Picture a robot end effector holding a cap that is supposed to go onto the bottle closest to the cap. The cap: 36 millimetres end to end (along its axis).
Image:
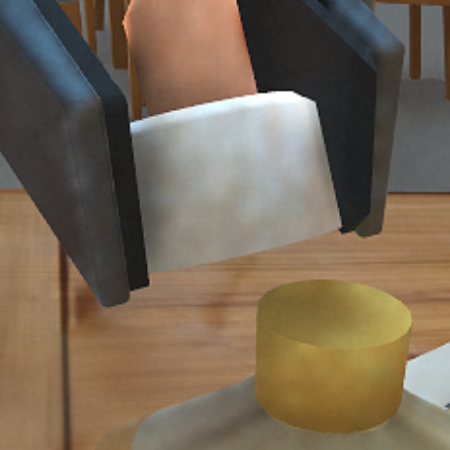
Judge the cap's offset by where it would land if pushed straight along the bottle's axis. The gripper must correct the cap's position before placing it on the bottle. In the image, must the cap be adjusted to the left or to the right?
To the right

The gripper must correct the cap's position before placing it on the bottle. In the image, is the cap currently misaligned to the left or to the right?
To the left

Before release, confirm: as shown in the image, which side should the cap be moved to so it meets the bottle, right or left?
Right

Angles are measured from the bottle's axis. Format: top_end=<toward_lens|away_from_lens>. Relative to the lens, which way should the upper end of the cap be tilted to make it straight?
top_end=toward_lens

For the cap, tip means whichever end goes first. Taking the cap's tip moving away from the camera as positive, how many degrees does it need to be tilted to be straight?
17.5°

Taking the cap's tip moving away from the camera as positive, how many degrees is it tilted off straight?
-17.5°

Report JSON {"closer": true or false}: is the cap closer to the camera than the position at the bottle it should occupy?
{"closer": true}

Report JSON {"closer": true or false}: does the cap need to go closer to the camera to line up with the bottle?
{"closer": false}

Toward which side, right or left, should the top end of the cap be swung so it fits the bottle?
right

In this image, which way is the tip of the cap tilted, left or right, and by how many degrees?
Right, 16.5 degrees
